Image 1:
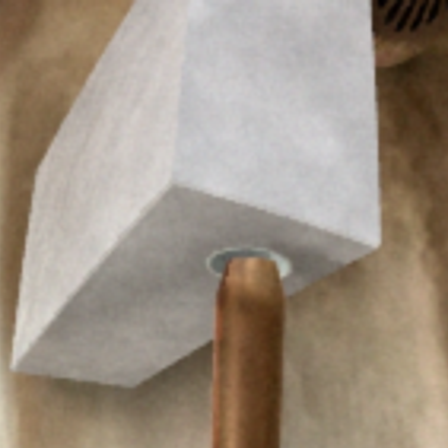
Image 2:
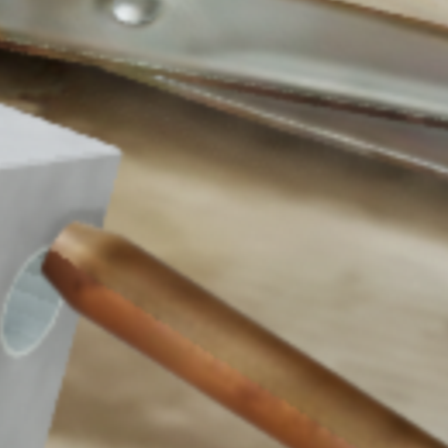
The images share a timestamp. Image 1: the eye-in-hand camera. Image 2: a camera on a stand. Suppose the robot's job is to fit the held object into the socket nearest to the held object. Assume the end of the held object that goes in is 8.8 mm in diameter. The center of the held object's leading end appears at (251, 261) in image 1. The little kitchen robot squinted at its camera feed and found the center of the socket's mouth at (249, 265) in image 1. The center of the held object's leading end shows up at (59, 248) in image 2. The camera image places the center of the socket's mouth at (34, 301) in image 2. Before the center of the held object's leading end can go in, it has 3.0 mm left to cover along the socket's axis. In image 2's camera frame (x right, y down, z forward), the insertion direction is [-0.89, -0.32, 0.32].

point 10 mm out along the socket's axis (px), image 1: (246, 332)
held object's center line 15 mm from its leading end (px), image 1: (247, 378)
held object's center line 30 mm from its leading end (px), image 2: (312, 411)
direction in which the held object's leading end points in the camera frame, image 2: [-0.84, -0.53, 0.13]
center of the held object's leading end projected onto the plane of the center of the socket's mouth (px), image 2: (33, 238)
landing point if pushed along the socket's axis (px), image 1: (252, 240)
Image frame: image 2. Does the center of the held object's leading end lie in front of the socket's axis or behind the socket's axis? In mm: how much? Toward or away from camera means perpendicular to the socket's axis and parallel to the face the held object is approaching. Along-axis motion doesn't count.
in front, 5 mm
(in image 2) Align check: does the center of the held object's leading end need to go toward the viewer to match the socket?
no
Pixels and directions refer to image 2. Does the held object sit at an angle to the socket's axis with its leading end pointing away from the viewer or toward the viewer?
toward
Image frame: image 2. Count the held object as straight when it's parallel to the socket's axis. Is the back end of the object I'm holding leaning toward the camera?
No.
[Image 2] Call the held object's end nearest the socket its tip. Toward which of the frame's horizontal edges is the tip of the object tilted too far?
Toward the top edge
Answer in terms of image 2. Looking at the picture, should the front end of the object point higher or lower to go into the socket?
lower
